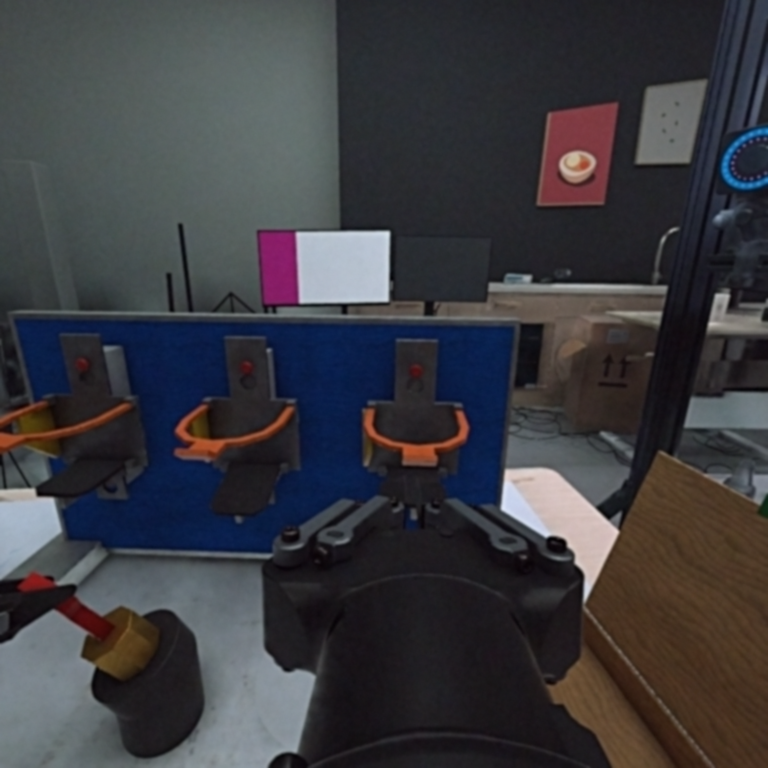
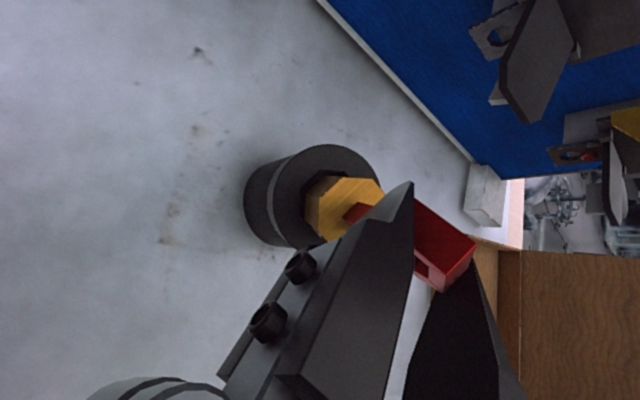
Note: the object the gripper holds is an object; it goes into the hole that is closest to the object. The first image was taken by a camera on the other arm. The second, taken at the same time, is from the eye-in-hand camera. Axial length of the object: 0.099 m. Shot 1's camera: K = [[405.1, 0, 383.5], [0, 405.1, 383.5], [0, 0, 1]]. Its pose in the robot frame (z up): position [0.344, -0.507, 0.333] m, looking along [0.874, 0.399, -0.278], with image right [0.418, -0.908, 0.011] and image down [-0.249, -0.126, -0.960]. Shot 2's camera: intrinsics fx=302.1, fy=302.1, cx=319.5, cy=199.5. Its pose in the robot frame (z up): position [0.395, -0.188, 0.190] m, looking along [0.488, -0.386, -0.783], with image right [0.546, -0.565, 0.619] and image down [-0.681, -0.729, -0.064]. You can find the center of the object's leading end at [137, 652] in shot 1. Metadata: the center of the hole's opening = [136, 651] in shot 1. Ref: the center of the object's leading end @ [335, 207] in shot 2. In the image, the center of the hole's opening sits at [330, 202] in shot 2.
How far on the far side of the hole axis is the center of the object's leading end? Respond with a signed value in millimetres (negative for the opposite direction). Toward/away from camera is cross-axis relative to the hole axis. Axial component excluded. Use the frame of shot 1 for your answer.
-3.6

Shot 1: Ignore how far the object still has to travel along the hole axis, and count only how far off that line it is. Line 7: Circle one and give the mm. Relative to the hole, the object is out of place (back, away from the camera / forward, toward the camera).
Forward, toward the camera, 3.6 mm

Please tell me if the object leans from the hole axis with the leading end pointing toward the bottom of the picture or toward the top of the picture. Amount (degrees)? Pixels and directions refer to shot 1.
up, 4.7°

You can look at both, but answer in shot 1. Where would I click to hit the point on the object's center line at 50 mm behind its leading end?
[86, 619]

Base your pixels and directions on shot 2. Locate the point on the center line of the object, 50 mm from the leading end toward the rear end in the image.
[372, 222]

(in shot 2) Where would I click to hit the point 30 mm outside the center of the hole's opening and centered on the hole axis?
[352, 204]

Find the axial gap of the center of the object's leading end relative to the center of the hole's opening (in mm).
1.8 mm

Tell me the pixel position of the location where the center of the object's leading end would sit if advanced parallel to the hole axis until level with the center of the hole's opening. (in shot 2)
[334, 207]

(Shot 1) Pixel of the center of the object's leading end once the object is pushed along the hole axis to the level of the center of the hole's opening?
[138, 653]

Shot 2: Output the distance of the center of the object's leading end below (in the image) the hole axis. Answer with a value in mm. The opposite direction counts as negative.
2.5

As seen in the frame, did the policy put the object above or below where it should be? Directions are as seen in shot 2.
Below
